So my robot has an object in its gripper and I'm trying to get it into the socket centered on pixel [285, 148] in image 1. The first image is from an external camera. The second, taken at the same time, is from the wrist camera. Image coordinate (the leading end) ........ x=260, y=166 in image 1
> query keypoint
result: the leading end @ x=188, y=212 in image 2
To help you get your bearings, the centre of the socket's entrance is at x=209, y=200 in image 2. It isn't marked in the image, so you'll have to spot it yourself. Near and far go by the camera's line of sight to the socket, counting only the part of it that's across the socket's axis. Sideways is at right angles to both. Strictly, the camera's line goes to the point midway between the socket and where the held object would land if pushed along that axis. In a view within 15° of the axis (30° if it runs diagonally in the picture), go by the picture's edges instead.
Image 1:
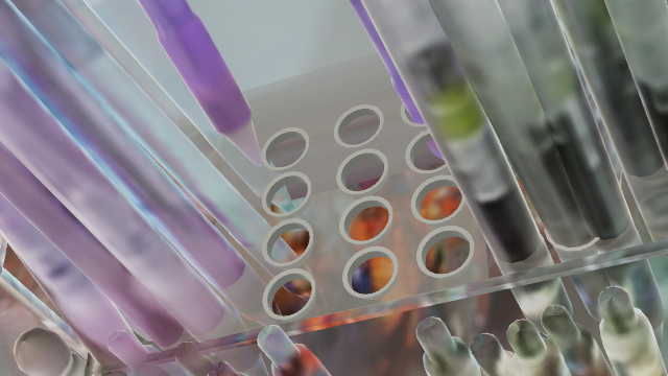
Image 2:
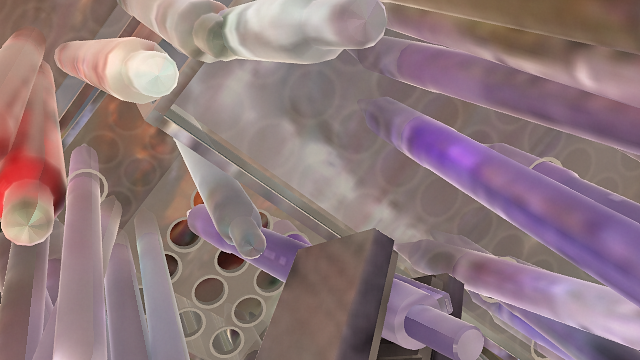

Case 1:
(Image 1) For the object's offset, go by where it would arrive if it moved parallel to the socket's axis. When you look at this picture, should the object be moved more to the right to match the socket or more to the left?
right
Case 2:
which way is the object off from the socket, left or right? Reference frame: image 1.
left
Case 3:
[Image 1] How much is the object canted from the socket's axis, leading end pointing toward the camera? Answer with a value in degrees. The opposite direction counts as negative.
+13
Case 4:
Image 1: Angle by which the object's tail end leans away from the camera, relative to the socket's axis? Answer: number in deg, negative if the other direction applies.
+13
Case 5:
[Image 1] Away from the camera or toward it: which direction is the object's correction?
Away from the camera.
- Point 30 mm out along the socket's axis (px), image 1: x=233, y=75
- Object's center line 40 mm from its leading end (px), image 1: x=186, y=40
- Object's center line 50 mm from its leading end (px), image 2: x=240, y=237
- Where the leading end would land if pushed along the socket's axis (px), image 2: x=186, y=209
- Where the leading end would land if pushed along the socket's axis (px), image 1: x=267, y=174
